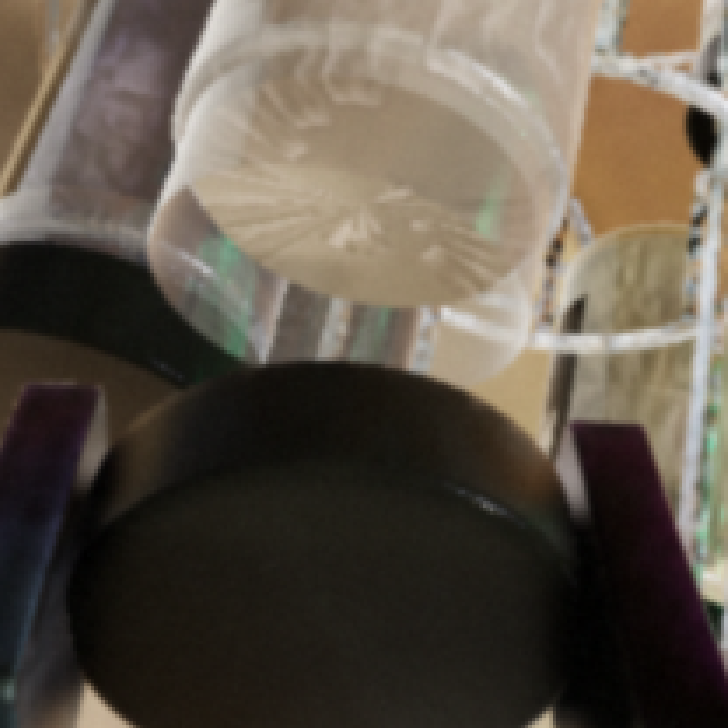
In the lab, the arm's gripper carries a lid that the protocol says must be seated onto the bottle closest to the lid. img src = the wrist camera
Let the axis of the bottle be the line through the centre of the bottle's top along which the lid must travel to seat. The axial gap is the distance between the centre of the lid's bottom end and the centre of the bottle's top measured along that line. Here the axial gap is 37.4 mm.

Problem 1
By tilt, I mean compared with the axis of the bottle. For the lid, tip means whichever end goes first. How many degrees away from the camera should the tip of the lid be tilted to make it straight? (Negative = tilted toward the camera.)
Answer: -22°
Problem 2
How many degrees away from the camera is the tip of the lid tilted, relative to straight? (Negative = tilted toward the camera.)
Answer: 22°
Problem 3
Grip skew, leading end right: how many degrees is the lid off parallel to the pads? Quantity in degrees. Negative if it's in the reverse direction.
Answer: 0
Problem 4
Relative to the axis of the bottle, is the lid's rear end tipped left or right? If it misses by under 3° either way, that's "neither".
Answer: Right
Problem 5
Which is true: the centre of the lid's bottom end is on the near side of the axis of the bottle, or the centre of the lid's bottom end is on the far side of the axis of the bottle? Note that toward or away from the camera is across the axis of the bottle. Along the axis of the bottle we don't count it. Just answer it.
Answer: Far side
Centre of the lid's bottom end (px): [328, 545]
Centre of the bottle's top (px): [360, 206]
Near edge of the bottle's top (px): [387, 82]
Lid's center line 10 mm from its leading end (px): [325, 631]
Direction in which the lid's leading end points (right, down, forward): [0.02, -0.70, 0.72]
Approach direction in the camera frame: [0.22, -0.88, 0.42]
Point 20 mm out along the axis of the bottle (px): [318, 365]
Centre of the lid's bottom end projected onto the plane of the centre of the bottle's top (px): [404, 229]
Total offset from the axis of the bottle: 5.5 mm
